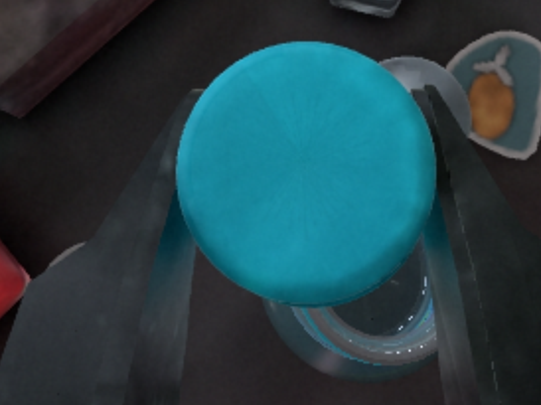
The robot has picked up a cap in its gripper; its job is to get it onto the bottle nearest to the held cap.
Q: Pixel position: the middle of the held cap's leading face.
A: (310, 181)

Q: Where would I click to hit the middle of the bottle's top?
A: (387, 268)

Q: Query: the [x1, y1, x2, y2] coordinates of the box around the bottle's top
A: [304, 183, 473, 361]

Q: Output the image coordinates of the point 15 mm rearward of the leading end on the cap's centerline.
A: (304, 165)

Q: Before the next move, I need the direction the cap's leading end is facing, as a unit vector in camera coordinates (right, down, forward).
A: [0.07, 0.31, 0.95]

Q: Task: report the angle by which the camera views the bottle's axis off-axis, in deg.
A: 4°

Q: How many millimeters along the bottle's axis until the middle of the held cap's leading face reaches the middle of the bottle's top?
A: Can't tell exactly when looking along the axis: probably 2 to 13 mm. A look from the side would settle it.

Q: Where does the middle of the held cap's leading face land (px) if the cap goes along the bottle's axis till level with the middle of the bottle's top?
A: (312, 188)

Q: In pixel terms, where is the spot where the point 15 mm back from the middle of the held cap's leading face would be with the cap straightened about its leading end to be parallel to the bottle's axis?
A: (304, 166)

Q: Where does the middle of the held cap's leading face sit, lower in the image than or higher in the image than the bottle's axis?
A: higher

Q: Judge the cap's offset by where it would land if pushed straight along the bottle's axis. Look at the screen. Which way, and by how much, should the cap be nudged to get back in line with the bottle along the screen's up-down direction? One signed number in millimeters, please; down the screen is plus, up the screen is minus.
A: +11 mm

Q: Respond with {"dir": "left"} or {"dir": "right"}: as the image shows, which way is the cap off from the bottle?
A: {"dir": "left"}

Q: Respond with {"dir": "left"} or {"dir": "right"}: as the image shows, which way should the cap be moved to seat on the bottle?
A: {"dir": "right"}

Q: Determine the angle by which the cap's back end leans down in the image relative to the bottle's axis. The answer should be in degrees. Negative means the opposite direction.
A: 0
